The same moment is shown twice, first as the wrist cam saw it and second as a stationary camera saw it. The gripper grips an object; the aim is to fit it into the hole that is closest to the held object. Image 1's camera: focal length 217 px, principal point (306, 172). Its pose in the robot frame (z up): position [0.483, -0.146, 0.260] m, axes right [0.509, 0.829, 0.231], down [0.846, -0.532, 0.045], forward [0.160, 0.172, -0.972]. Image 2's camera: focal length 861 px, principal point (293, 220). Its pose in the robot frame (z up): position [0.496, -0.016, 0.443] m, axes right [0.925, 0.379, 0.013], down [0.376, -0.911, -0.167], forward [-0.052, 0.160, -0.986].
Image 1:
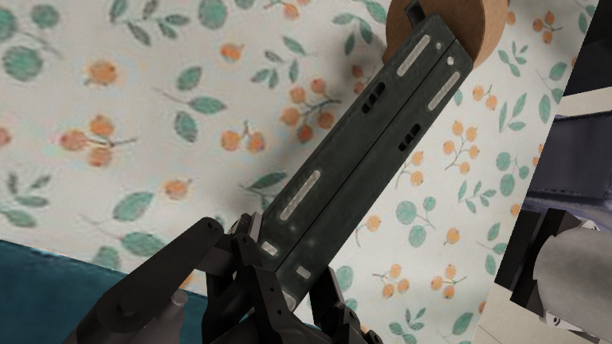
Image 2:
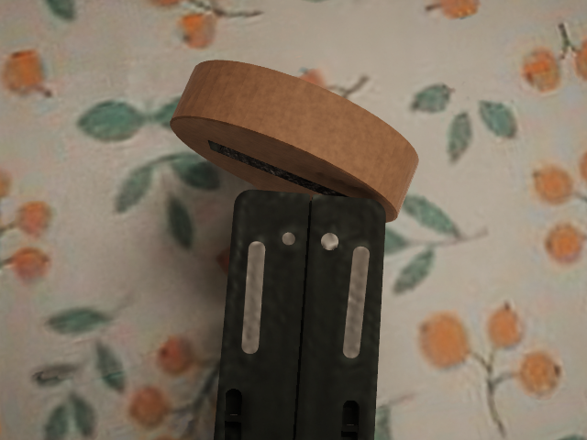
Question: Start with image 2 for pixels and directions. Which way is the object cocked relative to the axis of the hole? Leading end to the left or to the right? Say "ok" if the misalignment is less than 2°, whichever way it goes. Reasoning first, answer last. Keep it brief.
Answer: Leading end at (310, 197)
50 mm back along its center line: (301, 320)
If it were straight, that would be at (263, 311)
The difference has a component of 39.0 px to the right
At about 2.51 px/mm, that's 39.0 / 2.51 = 15.5 mm
Its back end leans asin(15.5 / 50) = 18° that way, so its leading end points to the left
Final answer: left
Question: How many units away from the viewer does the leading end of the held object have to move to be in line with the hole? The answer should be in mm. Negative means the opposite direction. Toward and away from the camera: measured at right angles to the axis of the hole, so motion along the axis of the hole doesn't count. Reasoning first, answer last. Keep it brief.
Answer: Image 2: leading end at (310, 197), hole at (282, 174)
Image 1: leading end at (448, 42), hole at (425, 36)
Let g be the gap along the axis, d the offset away from image 2's camera, and s the offset to the right in image 2
s ≈ 14.8 mm
In image 2 it looks 4.4 mm out along the axis: 0.98 g + 0.2 d = 4.4
In image 1 it looks -14.5 mm out along the axis: 0.68 g + 0.74 d - 0.02 s = -14.5
Solving: g = 10.3 mm, d = -28.7 mm
Final answer: +28.7
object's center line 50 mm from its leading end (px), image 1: (417, 82)
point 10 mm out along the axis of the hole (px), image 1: (417, 41)
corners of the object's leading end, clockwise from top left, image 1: (423, 21), (436, 11), (474, 62), (459, 68)
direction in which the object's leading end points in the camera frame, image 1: [0.62, -0.77, 0.14]
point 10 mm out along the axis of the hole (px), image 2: (273, 194)
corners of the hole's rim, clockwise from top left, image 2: (216, 143), (349, 197), (346, 203), (218, 152)
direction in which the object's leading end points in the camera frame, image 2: [0.07, -0.98, 0.19]
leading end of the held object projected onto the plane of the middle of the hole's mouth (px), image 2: (319, 174)
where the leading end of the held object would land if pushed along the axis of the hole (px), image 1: (457, 37)
